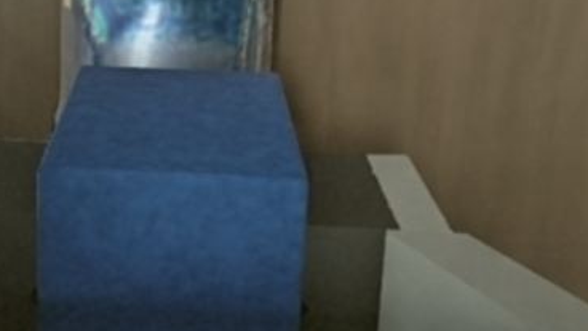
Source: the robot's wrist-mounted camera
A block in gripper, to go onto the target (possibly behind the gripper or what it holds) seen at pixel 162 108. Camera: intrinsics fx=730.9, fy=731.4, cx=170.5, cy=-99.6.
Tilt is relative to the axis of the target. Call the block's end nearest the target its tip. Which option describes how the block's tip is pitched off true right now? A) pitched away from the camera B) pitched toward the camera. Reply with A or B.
A
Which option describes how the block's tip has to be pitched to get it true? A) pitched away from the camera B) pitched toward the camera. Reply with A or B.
B
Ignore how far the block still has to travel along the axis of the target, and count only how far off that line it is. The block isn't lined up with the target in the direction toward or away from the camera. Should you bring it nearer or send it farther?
Nearer
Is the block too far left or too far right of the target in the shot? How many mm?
Right, 2.3 mm
